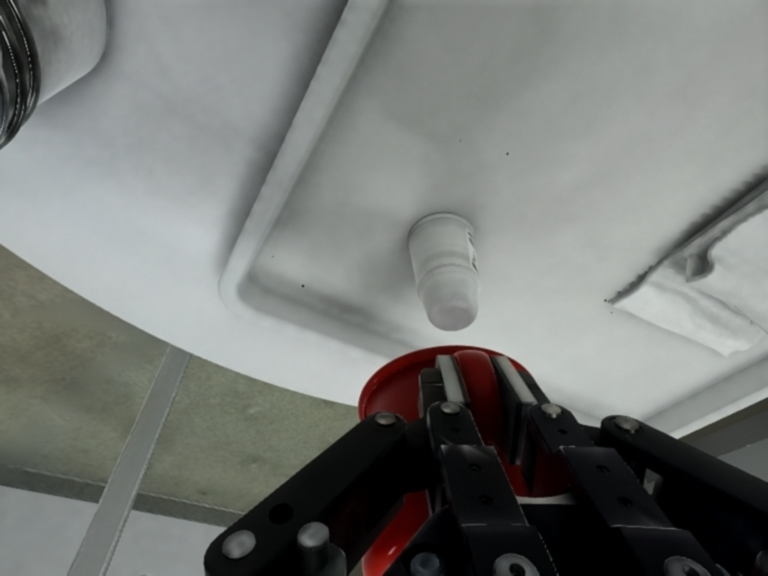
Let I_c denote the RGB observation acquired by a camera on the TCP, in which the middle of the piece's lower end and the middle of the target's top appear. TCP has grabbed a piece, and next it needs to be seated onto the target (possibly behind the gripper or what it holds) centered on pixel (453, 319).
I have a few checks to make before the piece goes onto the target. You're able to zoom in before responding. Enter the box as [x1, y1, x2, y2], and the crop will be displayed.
[330, 240, 590, 500]
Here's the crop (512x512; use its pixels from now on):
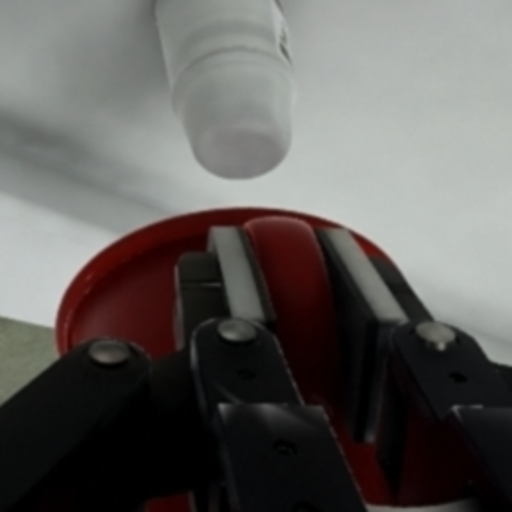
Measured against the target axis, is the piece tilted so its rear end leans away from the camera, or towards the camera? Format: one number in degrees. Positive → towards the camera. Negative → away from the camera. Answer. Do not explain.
7
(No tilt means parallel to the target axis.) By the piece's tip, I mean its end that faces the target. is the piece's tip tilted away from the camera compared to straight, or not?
yes
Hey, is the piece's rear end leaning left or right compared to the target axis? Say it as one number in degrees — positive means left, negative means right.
-1
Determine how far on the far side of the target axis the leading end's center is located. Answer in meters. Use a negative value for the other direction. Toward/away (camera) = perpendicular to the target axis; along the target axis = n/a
0.018
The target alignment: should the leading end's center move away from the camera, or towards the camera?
Towards
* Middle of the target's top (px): (243, 155)
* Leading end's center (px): (231, 326)
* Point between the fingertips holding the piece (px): (273, 276)
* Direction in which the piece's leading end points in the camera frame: [0.01, -0.60, 0.80]
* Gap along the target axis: 0.043 m
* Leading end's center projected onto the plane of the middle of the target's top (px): (216, 199)
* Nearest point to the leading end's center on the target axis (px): (262, 284)
